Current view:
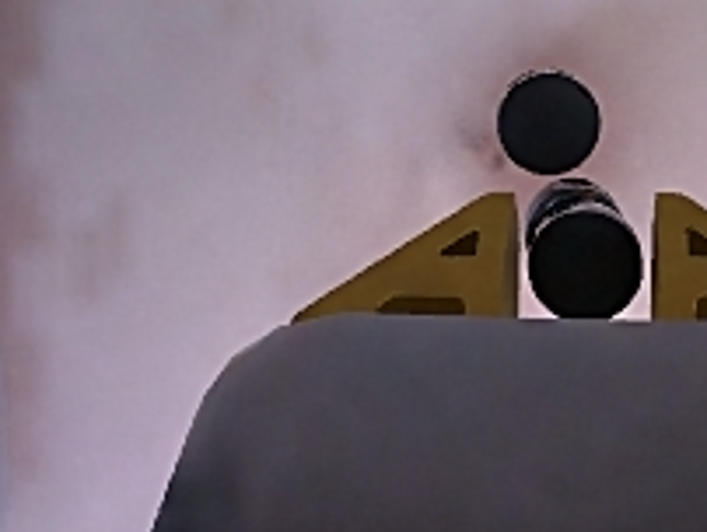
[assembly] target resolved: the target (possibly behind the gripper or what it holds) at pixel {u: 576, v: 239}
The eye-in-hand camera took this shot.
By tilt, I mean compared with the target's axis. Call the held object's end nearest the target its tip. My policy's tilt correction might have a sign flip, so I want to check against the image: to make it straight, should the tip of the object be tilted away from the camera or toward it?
The tip should be tilted toward the camera.
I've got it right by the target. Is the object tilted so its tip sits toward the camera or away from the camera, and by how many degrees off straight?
Tip away from the camera, 6°
